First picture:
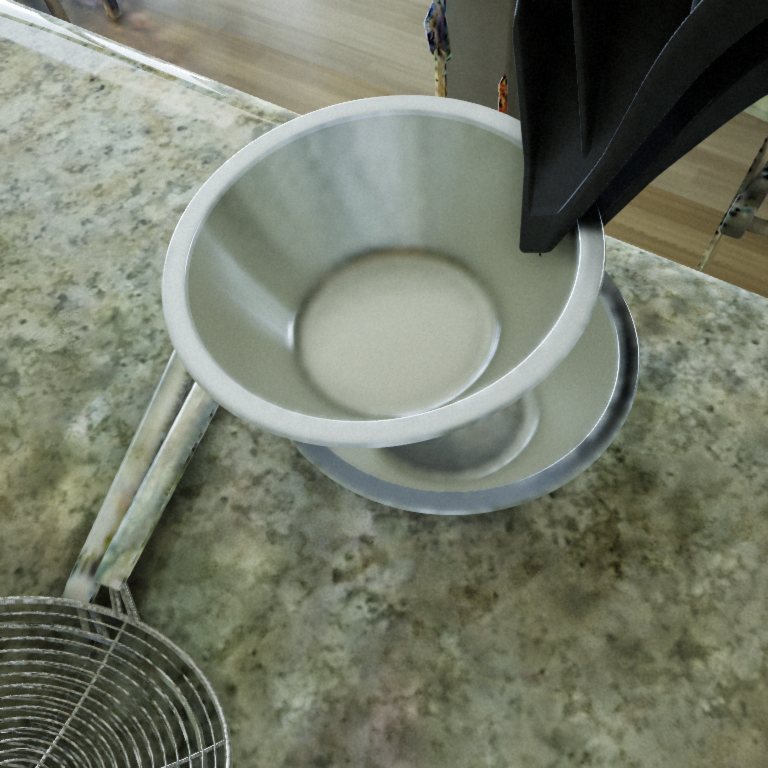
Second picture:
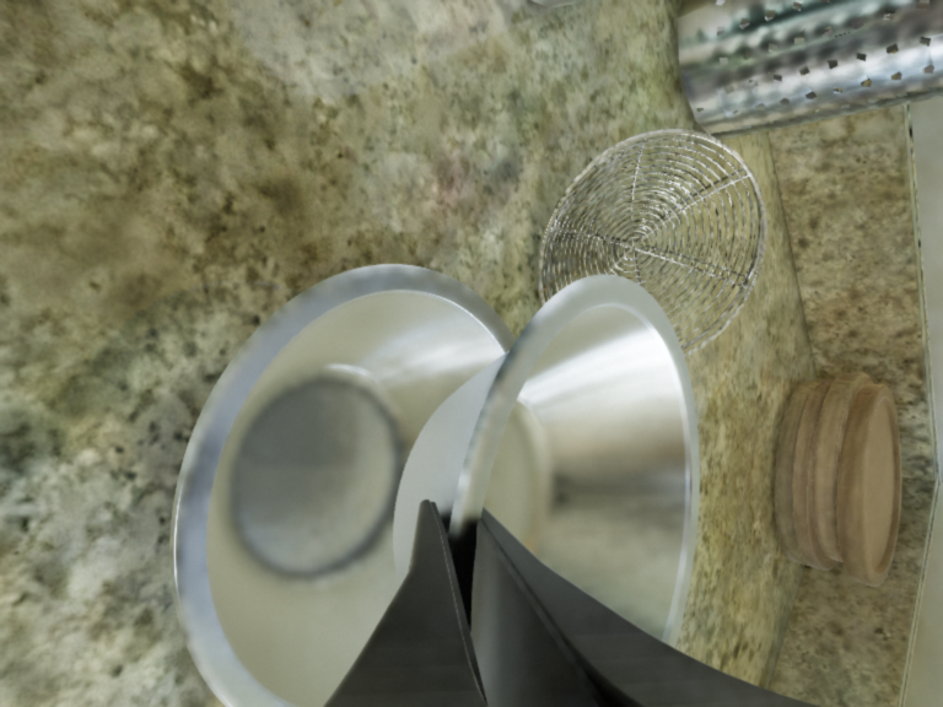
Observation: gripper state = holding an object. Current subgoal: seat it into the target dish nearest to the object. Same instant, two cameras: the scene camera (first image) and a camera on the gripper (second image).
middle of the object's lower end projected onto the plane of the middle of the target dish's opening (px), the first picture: (396, 345)
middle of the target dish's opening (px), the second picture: (409, 497)
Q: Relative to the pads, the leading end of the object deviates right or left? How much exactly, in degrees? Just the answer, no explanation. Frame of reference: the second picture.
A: left, 43°
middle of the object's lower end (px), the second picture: (473, 504)
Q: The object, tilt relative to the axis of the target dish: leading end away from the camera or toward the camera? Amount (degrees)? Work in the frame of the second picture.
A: toward, 4°
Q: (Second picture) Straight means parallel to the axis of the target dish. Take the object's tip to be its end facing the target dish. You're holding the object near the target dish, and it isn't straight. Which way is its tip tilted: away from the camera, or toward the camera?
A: toward
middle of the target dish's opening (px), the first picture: (448, 338)
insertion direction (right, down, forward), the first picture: [0.06, 0.54, 0.84]
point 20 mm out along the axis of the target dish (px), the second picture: (457, 509)
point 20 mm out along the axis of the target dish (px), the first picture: (448, 305)
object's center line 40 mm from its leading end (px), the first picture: (380, 262)
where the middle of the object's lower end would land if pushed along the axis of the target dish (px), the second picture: (454, 499)
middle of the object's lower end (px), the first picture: (395, 331)
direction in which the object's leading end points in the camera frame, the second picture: [-0.79, -0.03, 0.61]
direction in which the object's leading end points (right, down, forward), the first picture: [0.13, 0.51, 0.85]
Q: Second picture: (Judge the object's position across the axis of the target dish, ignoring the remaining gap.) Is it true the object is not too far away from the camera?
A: No
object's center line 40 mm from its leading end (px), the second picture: (586, 529)
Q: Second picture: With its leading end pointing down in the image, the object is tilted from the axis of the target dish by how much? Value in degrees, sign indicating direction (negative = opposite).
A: 2
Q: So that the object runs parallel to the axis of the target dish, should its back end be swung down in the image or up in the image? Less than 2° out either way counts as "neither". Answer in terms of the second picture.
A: neither
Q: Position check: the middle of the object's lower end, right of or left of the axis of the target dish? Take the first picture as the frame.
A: left
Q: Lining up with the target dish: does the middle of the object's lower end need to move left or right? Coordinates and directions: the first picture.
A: right
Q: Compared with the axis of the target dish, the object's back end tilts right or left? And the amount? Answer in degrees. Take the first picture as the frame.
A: left, 4°
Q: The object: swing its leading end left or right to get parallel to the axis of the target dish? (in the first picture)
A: left
